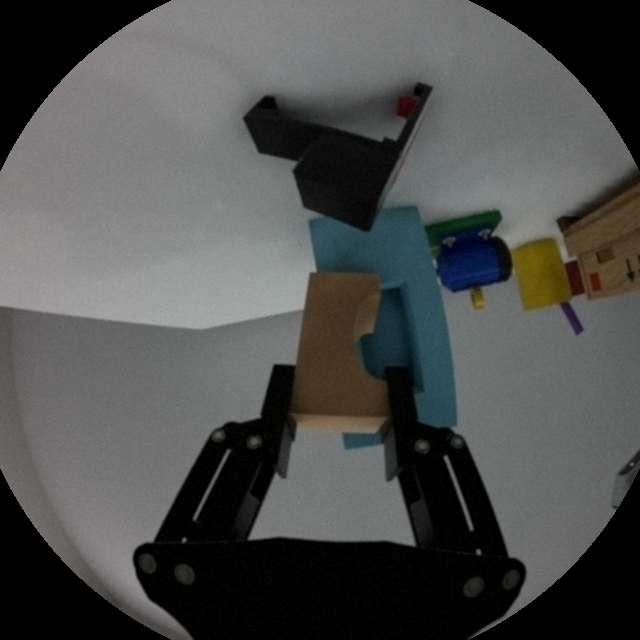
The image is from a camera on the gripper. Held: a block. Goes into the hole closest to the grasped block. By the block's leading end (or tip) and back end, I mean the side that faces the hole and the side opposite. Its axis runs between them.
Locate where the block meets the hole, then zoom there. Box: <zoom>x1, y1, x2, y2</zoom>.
<zoom>220, 220, 500, 500</zoom>
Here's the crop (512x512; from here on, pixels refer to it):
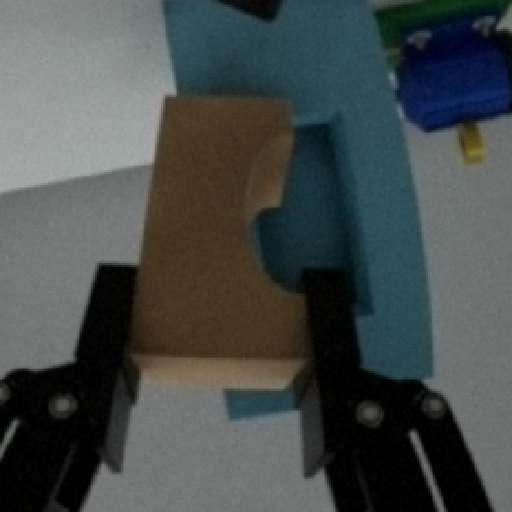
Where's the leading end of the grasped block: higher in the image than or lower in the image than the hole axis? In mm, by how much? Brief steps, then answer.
Leading end at [221, 267], hole at [310, 221]
Gap along the axis ≈ 15.6 mm
Pushed straight in, it lands at [221, 261]
Its miss has a component of 39.0 px down in the image
Scale that way ≈ 3.61 px/mm
Offset = 39.0 / 3.61 = 10.8 mm
Final answer: lower, 10.8 mm
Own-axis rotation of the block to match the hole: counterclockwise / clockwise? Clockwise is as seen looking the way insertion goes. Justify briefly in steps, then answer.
Across its leading end, its midline runs from [161, 264] to [281, 269]
Matched to the hole, that would run from [161, 275] to [279, 258]
So it's rolled about 11° clockwise
Final answer: counterclockwise
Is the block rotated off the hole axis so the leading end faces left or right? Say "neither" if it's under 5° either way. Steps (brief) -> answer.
Leading end at [221, 267]
20 mm back along its center line: [223, 225]
If it were straight, that would be at [220, 278]
The difference has a component of 2.7 px right
At about 5.0 px/mm, that's 2.7 / 5.0 = 0.5 mm
Its back end leans asin(0.5 / 20) = 1° that way, so its leading end points left
Final answer: neither
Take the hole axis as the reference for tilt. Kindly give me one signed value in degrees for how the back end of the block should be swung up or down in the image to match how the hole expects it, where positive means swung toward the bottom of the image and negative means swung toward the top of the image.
+31°
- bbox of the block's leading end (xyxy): [148, 169, 282, 390]
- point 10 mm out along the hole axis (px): [317, 221]
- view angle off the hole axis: 11°
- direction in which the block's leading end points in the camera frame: [0.06, 0.59, 0.81]
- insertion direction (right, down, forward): [0.10, 0.08, 0.99]
